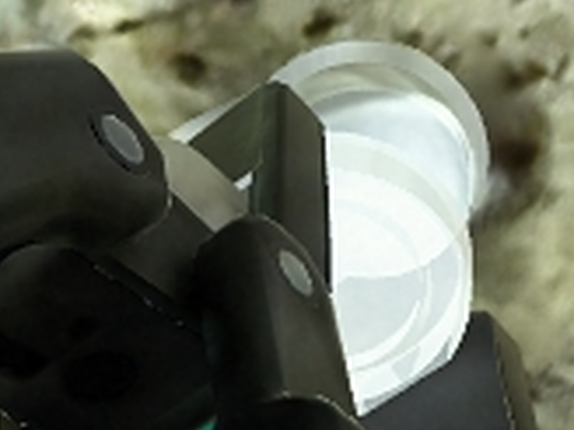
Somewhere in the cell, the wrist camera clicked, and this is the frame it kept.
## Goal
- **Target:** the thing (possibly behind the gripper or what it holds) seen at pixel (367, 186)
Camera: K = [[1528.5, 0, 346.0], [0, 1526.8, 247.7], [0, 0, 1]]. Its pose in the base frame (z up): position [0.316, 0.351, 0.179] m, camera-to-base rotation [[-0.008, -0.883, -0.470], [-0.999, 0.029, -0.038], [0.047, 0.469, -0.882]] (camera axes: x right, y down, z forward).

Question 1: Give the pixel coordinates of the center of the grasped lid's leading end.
(325, 262)

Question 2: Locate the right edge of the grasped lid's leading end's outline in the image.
(472, 252)

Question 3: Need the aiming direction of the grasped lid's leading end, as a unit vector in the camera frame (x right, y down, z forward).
[0.02, -0.51, 0.86]

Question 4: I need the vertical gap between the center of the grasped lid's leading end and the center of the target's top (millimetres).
22

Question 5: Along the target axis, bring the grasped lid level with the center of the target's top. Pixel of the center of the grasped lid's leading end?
(318, 175)

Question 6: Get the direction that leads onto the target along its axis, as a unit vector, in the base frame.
[0.00, 0.00, -1.00]

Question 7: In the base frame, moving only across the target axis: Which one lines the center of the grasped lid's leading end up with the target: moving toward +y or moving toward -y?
-y

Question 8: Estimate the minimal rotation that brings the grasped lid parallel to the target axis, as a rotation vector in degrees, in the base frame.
[4, 3, 0]

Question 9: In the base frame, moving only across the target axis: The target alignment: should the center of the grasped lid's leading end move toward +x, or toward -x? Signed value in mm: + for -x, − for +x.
2

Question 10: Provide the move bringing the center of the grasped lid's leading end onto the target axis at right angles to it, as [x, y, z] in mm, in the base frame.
[-1.6, -6.0, 0.0]

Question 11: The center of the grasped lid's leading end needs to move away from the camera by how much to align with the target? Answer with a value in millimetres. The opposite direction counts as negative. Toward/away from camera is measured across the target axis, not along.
2

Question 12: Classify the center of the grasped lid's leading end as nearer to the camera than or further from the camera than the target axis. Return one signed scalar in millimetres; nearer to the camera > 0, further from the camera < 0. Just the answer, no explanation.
2

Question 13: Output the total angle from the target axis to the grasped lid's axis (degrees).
5
